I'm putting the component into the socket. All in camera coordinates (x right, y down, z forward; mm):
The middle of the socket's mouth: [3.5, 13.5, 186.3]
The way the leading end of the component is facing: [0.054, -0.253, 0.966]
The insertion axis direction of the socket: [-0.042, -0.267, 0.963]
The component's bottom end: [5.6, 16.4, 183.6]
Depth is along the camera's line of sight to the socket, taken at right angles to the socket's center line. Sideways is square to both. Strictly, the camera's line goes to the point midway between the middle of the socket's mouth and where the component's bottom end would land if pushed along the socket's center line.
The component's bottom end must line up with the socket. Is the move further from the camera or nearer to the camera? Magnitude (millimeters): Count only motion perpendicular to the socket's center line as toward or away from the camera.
nearer, 2.4 mm
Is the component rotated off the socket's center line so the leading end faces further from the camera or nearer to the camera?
further
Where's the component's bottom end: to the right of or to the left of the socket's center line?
right
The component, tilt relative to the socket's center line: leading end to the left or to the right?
right
